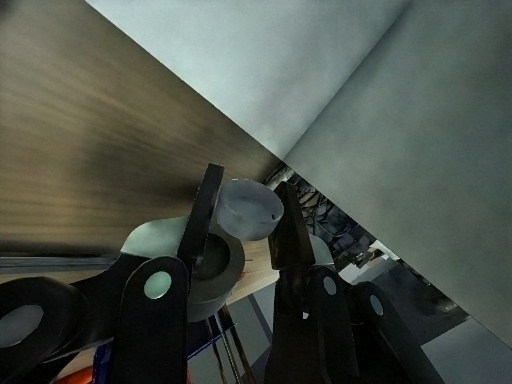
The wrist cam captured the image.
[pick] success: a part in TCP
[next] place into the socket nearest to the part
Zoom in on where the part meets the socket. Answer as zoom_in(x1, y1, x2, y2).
zoom_in(150, 160, 310, 320)
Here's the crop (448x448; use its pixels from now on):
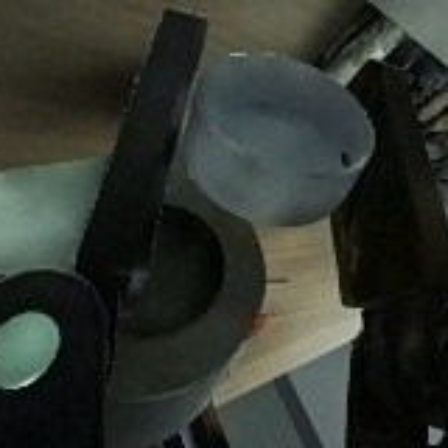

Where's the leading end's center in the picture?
(267, 157)

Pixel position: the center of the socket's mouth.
(154, 261)

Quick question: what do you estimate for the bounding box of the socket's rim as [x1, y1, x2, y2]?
[73, 202, 225, 338]

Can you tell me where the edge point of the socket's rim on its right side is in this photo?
(223, 281)

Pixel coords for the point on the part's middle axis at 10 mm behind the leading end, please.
(286, 112)

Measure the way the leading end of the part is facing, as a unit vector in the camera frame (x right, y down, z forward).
[-0.33, 0.77, 0.54]

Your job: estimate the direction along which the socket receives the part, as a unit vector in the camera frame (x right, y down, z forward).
[-0.33, 0.77, 0.54]

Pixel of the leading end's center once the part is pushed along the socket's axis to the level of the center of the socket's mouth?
(218, 270)

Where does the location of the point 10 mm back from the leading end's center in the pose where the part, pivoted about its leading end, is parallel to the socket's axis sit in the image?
(286, 112)

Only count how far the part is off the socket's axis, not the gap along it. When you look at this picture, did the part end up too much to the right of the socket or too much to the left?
right

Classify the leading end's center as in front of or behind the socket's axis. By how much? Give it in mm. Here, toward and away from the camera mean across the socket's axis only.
behind, 2.0 mm
